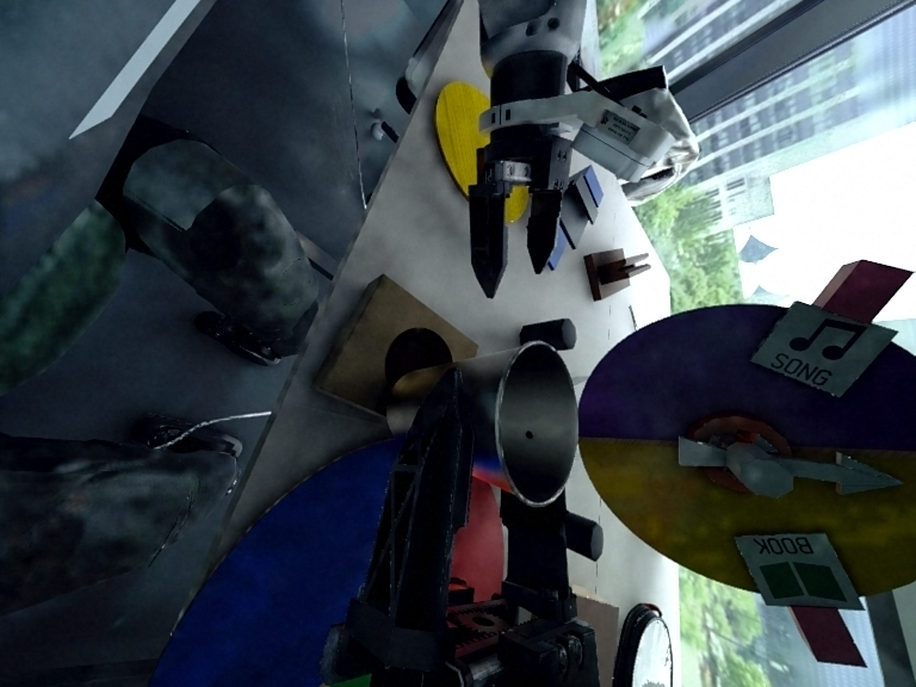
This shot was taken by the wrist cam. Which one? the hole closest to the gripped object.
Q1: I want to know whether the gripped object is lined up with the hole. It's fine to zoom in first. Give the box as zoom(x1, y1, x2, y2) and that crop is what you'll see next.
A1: zoom(330, 290, 610, 570)
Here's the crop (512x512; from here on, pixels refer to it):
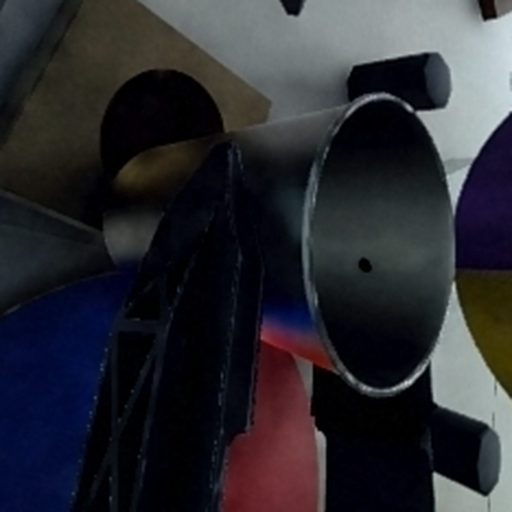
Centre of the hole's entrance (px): (168, 141)
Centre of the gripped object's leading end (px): (162, 214)
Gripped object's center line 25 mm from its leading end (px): (213, 219)
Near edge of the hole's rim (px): (99, 135)
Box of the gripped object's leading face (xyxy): [101, 146, 212, 286]
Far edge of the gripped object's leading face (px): (213, 213)
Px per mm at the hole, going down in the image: 2.9
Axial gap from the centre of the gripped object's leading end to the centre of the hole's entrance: 0.29 cm
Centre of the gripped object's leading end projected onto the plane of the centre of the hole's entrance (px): (157, 214)

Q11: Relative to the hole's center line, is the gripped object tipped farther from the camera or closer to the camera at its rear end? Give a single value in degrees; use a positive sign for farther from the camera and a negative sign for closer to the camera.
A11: 4

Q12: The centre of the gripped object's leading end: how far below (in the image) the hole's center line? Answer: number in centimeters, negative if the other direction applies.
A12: 2.44

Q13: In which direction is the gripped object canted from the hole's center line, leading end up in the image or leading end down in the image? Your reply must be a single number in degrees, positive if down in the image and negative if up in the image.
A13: 1
